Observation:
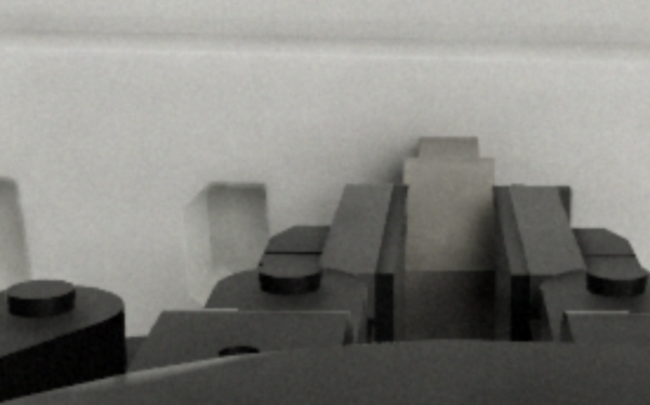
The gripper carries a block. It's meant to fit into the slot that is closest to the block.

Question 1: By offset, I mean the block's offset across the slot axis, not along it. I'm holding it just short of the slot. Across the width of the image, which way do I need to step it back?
To the right.
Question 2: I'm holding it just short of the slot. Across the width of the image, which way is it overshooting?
To the left.
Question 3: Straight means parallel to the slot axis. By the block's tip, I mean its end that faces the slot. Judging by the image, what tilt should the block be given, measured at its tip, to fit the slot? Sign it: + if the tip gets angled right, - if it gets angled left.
6°
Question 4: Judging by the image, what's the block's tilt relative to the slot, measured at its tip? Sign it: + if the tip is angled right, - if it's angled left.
-6°
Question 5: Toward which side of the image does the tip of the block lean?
Left
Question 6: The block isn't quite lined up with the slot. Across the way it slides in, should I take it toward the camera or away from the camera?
away
